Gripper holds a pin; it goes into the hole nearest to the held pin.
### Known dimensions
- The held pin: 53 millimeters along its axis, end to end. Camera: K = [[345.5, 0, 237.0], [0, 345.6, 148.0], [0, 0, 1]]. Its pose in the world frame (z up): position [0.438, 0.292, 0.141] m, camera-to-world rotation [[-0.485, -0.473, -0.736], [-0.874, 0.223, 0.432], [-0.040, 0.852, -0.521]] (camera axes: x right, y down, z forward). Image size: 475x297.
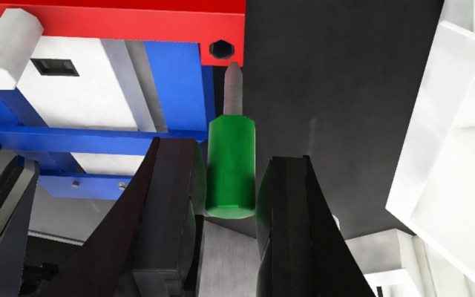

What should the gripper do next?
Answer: Tilt the pin's rear end 2 deg left and 7 deg toward the camera, pivoting on its leading end. Move the pin 4.7 mm left and 3.1 mm away from the camera. Then push it straight in.
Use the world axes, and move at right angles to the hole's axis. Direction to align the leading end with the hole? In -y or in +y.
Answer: +y
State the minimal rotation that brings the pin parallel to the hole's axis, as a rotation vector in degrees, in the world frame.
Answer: [2, 7, 0]
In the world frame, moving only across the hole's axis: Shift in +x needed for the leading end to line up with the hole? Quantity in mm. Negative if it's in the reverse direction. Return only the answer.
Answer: 0.0
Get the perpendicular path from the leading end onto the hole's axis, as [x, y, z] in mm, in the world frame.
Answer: [0.0, 5.6, 0.0]
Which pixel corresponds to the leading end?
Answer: (233, 63)
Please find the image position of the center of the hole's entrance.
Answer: (221, 50)
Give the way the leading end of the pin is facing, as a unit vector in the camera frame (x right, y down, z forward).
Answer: [0.01, -0.91, 0.41]
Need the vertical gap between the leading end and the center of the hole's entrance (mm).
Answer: 8.9 mm
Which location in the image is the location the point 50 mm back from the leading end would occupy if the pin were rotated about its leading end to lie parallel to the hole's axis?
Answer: (225, 195)
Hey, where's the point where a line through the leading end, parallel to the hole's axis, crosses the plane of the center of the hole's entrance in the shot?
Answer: (235, 45)
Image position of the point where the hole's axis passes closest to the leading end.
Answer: (220, 68)
